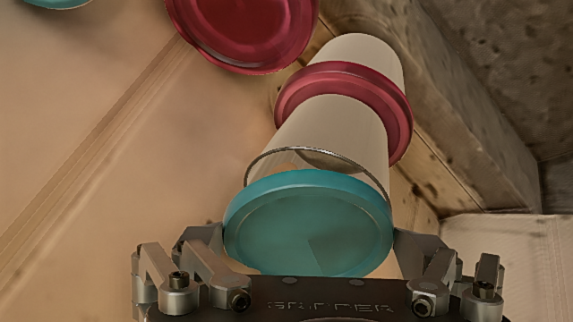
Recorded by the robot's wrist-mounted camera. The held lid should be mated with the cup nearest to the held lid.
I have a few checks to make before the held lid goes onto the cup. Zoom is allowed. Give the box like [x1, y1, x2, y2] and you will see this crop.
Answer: [160, 2, 480, 322]
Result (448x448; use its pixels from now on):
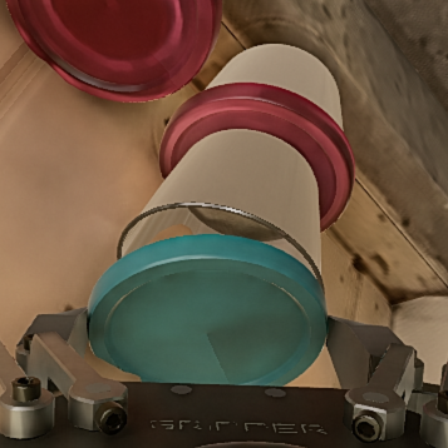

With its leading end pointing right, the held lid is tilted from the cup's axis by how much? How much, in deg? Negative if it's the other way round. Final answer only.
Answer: -15.1

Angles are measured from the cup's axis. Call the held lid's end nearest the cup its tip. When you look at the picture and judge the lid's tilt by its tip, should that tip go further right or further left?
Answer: The tip should go further right.

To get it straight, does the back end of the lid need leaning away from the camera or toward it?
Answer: Away from the camera

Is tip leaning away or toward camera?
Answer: away

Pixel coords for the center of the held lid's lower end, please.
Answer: (206, 318)

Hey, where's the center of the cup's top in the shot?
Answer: (216, 282)

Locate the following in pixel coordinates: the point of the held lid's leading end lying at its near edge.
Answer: (229, 234)

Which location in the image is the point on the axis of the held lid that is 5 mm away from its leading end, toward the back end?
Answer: (206, 330)

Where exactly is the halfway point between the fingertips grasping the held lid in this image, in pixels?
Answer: (204, 315)

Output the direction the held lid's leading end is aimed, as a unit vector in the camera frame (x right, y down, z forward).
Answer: [0.01, -0.68, 0.73]

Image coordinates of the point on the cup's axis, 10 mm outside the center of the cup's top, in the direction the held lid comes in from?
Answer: (209, 304)

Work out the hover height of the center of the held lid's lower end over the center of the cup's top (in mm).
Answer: 16.0

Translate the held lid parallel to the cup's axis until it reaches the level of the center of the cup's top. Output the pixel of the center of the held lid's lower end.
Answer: (217, 283)

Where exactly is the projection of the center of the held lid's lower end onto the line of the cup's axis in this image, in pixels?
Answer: (204, 317)

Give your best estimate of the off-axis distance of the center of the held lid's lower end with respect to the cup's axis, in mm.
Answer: 0.6

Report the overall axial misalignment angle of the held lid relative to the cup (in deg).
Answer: 16.2
